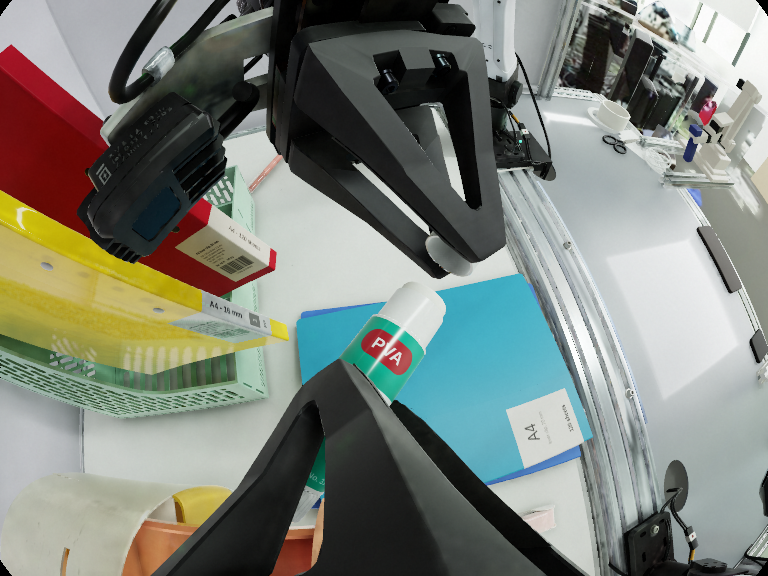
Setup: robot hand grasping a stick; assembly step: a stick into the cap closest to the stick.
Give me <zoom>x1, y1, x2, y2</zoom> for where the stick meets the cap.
<zoom>340, 230, 530, 420</zoom>
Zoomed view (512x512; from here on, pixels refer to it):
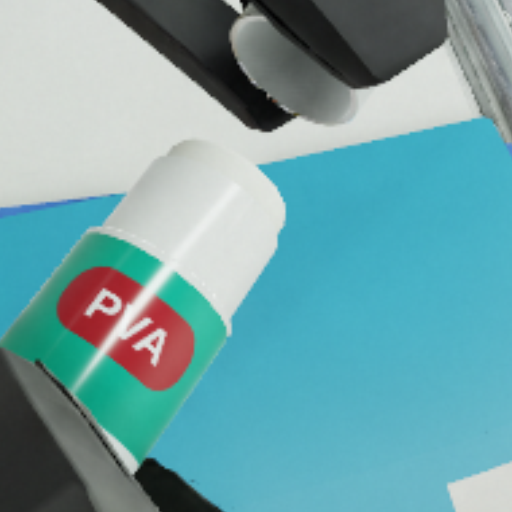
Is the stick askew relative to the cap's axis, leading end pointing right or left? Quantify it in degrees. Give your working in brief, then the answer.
Leading end at (230, 182)
20 mm back along its center line: (132, 318)
If it were straight, that would be at (123, 316)
The difference has a component of 7.9 px right
At about 9.22 px/mm, that's 7.9 / 9.22 = 0.9 mm
Its rear end leans asin(0.9 / 20) = 3° that way, so its leading end points left
Answer: 3° left
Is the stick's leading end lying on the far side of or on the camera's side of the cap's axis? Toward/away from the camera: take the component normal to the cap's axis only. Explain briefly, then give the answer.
Leading end at (230, 182), cap at (292, 72)
Gap along the axis ≈ 18.8 mm
Pushed straight in, it lands at (315, 72)
Its miss has a component of 14.0 px towards the camera
Scale that way ≈ 3.99 px/mm
Offset = 14.0 / 3.99 = 3.5 mm
Answer: Camera's side
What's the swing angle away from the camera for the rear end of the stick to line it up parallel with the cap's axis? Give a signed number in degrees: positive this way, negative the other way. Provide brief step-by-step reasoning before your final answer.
Leading end at (230, 182)
20 mm back along its center line: (132, 318)
If it were straight, that would be at (123, 316)
The difference has a component of 3.0 px towards the camera
At about 1.73 px/mm, that's 3.0 / 1.73 = 1.7 mm
Its rear end leans asin(1.7 / 20) = 5° that way, so its leading end points away from the camera
Answer: 5
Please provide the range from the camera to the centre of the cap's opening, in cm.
11.3 cm
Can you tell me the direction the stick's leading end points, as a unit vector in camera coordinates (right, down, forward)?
[0.57, -0.71, 0.40]
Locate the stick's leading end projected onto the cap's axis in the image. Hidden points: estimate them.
(207, 178)
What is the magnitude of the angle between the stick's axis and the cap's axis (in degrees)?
6
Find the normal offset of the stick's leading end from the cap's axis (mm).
4.2
